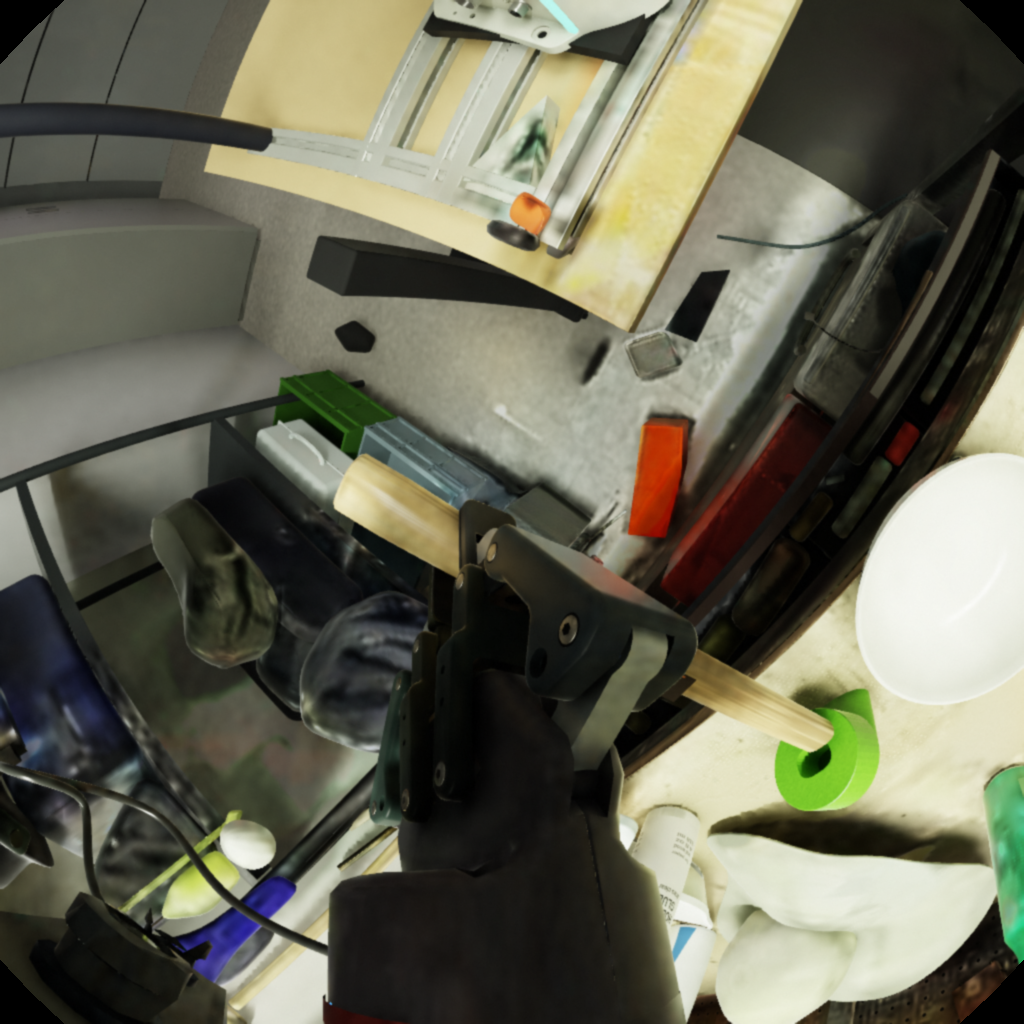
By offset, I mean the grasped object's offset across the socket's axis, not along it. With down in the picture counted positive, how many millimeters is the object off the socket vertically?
-14.0 mm
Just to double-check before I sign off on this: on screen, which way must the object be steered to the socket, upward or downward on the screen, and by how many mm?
Downward, 14.0 mm
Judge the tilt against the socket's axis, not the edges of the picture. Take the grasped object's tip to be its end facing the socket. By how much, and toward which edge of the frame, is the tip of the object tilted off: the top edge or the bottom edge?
9° toward the bottom edge
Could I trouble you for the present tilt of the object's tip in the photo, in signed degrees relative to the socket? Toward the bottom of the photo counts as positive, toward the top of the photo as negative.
+9°
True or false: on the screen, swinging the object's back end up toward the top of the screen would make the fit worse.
True
